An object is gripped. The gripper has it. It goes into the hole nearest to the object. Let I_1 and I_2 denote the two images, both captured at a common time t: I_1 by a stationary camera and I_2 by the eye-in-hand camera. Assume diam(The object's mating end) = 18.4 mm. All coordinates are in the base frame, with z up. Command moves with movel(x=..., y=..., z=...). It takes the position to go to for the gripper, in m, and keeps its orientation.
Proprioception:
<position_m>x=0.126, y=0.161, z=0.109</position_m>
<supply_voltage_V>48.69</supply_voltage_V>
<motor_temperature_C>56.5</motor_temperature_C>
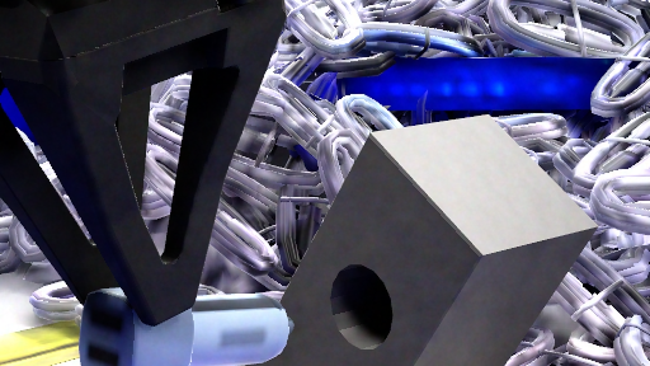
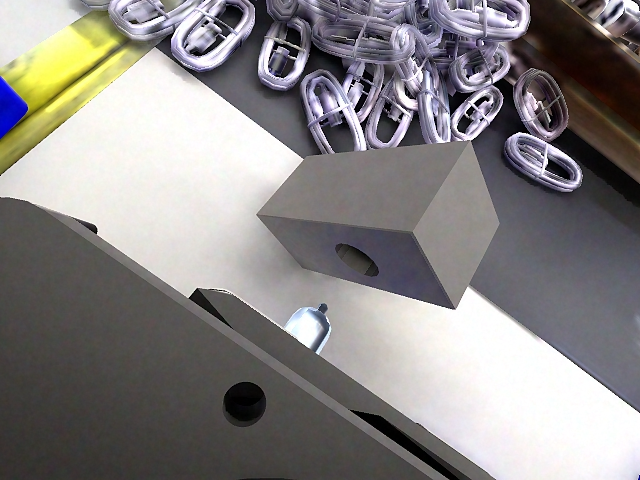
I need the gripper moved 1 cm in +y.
movel(x=0.126, y=0.171, z=0.109)
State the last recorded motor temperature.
56.5 C
